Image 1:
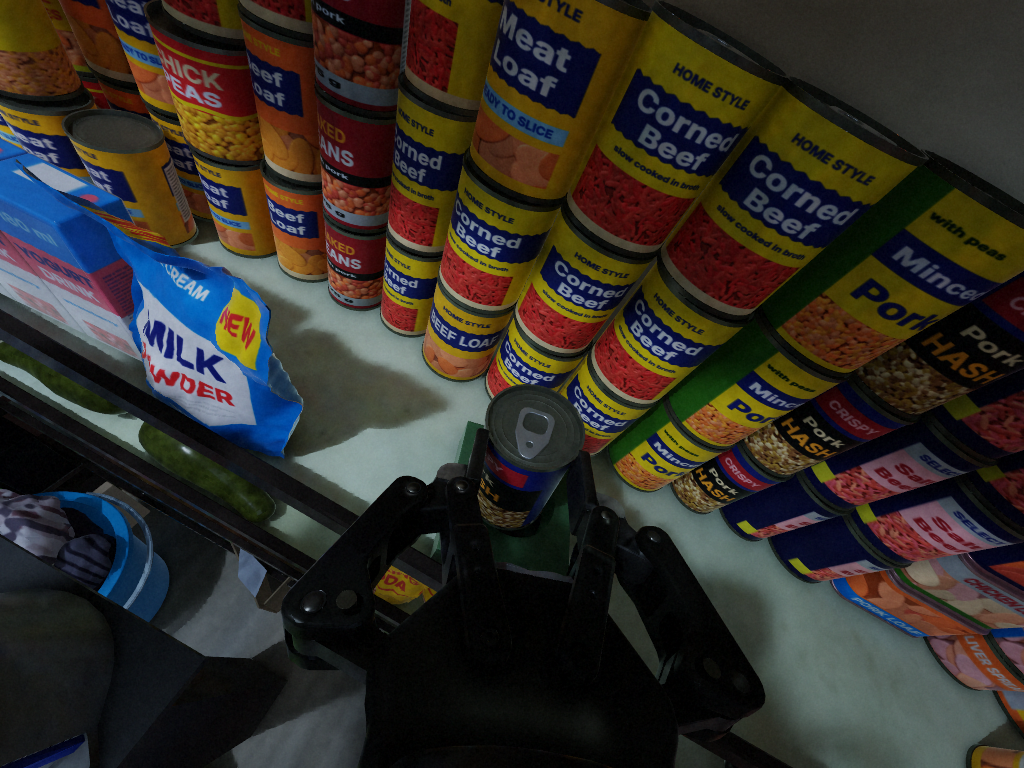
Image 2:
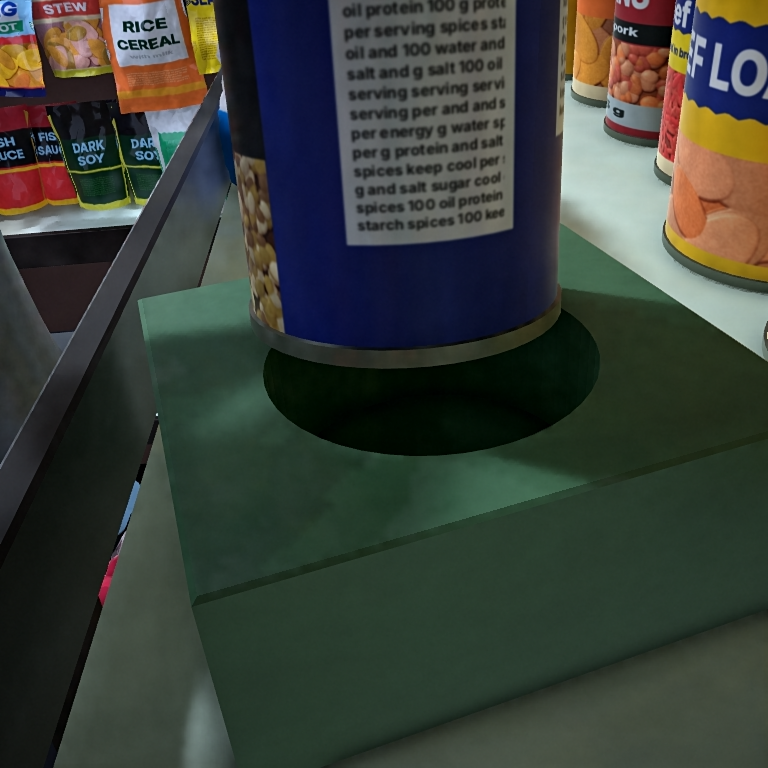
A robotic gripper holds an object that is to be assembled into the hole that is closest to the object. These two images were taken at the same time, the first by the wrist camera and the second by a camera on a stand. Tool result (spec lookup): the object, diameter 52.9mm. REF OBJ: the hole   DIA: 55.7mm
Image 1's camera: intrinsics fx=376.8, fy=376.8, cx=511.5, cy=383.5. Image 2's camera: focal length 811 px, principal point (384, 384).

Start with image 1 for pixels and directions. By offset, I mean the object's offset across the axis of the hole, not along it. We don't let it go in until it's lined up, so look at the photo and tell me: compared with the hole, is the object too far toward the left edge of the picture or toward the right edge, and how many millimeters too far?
Toward the left edge, 8.7 mm
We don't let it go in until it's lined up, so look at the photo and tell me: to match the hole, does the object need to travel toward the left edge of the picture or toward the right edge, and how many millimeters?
Toward the right edge, 8.7 mm
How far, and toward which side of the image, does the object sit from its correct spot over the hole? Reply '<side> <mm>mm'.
left 8.7mm
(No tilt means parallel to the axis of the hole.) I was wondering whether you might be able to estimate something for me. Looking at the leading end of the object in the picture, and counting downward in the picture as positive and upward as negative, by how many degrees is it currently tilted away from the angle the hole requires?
+4°
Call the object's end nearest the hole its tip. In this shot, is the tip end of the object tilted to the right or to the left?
It's tilted to the right.
